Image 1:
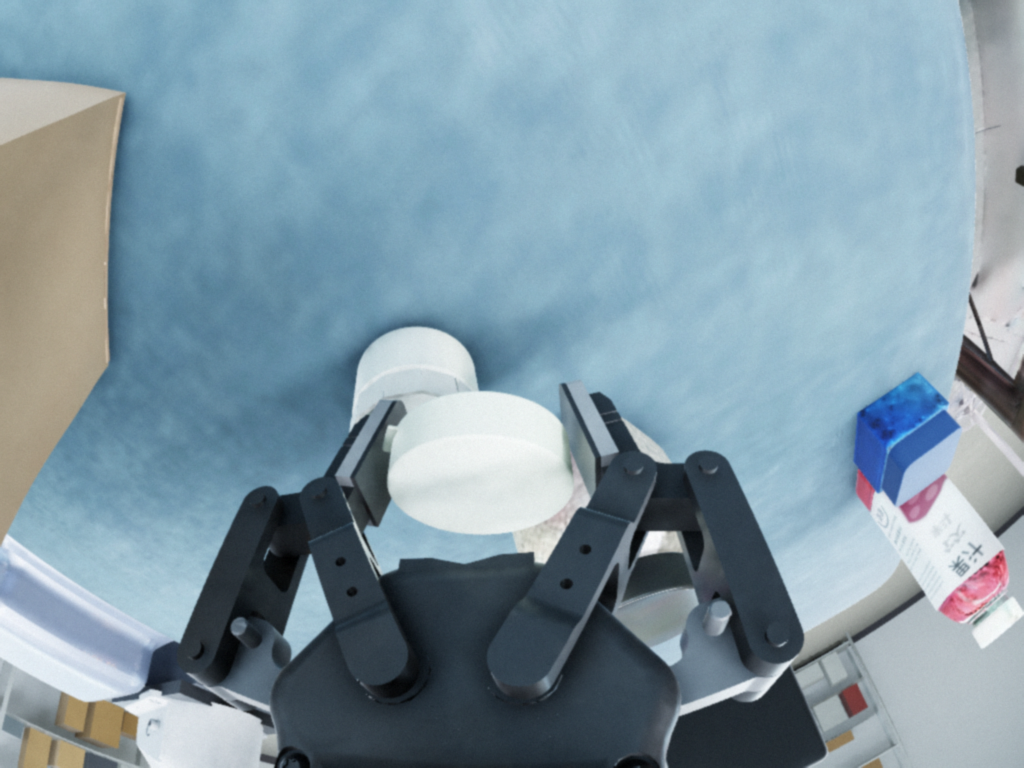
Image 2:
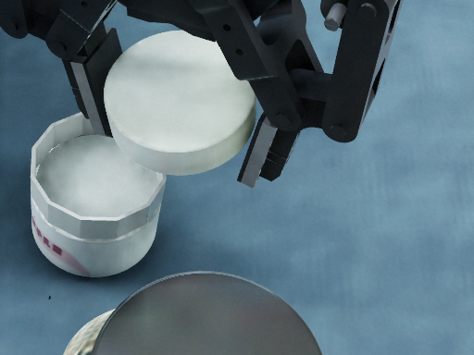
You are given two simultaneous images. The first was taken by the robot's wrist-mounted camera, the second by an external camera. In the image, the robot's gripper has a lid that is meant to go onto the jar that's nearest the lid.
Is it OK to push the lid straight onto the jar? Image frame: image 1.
No. Swing the lid's tail end 7.6° right and 8.9° towards the camera, pivoting on its leading end. Move the lid 20.7 mm left and 21.3 mm away from the camera. Then slide it straight on.
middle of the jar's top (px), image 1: (418, 446)
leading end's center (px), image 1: (480, 449)
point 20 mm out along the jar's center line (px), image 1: (420, 486)
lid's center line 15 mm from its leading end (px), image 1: (480, 491)
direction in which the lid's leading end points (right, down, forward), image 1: [-0.03, -0.72, 0.69]
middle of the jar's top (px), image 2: (99, 163)
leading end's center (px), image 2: (183, 114)
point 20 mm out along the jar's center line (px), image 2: (101, 131)
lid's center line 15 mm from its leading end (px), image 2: (180, 89)
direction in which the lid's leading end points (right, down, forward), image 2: [0.02, 0.53, 0.85]
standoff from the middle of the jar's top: 25.9 mm
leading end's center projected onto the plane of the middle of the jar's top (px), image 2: (175, 155)
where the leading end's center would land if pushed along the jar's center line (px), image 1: (471, 396)
